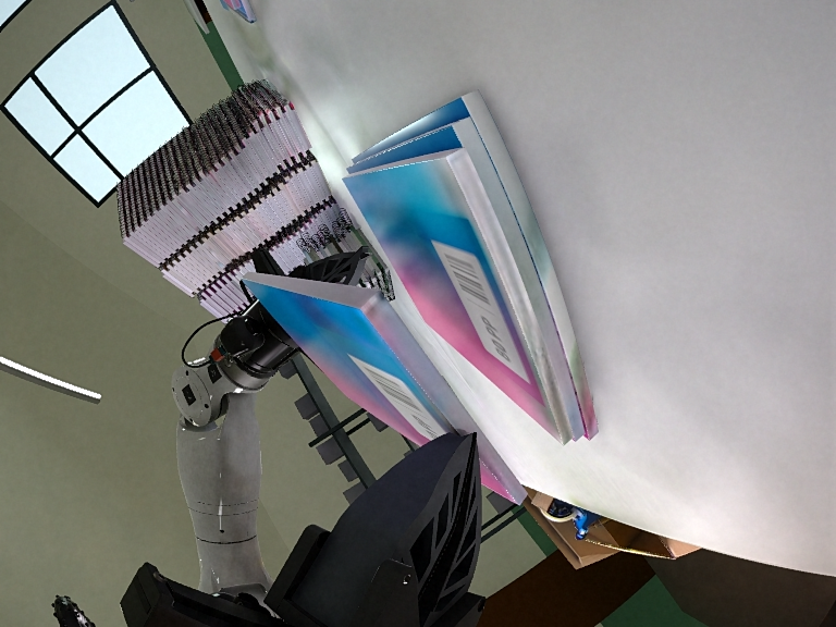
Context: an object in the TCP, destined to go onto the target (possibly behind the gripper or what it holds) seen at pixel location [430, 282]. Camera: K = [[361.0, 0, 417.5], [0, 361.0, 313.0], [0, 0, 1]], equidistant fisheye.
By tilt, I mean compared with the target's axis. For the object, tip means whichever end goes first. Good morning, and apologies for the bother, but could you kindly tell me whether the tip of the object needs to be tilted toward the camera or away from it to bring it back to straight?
Toward
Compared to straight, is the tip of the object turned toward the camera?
No
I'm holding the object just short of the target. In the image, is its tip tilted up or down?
Up
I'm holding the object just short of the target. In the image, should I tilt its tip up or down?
Down
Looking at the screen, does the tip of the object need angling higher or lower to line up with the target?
Lower
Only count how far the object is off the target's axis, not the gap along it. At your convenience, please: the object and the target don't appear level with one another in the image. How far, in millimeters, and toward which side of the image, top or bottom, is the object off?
Toward the bottom, 18.0 mm
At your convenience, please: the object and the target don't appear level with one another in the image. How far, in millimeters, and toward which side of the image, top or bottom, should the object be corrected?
Toward the top, 18.0 mm
